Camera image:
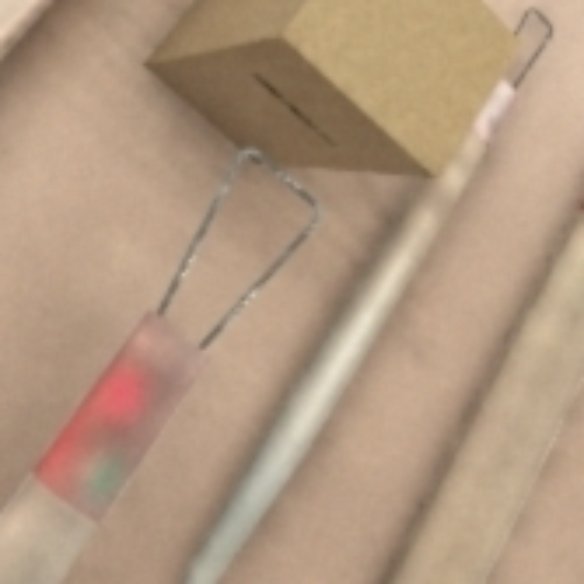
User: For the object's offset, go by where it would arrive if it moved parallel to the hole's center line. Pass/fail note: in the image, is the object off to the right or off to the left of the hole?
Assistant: Off to the right
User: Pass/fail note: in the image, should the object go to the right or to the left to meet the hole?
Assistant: To the left
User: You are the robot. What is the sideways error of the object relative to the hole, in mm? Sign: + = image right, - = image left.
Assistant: +6 mm
